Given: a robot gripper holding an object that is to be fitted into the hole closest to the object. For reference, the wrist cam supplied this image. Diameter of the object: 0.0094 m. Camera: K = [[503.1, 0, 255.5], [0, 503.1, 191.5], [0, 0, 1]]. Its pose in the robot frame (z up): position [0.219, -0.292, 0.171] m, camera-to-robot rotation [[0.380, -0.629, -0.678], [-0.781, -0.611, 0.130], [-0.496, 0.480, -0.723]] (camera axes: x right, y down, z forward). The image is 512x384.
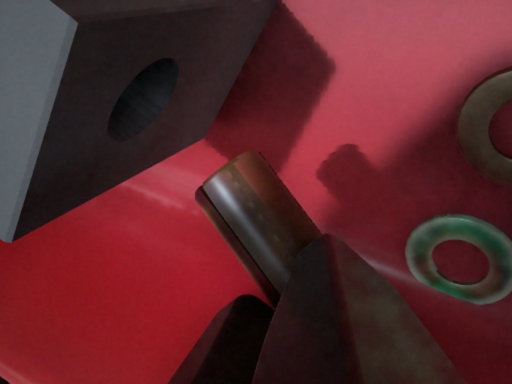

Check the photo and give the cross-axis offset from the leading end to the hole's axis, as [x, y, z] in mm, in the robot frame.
[3.1, 0.0, 2.2]
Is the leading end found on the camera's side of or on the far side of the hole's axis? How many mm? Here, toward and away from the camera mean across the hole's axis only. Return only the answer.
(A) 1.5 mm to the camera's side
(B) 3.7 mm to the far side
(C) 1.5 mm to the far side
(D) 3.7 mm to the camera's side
B
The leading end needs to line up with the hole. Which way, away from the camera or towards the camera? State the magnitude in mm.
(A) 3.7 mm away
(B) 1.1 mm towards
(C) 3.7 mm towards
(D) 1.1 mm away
C
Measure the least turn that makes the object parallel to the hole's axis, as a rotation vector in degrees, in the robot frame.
[10, 0, 11]
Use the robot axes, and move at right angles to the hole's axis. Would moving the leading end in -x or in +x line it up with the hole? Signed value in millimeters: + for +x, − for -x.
+3.1
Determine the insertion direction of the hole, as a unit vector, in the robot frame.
[0.00, 1.00, 0.00]
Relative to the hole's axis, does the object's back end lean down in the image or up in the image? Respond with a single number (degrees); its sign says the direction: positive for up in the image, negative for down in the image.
-14.9
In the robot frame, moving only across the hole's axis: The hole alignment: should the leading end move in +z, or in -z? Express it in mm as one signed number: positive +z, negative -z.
+2.2
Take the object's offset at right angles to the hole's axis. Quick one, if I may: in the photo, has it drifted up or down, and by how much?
Down, 0.8 mm
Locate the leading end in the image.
(225, 173)
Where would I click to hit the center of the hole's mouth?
(144, 101)
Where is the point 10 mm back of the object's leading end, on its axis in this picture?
(276, 242)
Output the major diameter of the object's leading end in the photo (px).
80
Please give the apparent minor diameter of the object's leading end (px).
15
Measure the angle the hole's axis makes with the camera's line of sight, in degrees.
66.6
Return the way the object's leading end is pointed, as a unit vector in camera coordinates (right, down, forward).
[-0.60, -0.79, 0.12]
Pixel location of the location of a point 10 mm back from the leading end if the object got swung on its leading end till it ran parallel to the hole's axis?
(293, 226)
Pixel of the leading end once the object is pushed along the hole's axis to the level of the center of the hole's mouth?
(150, 114)
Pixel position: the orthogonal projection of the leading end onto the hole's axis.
(224, 163)
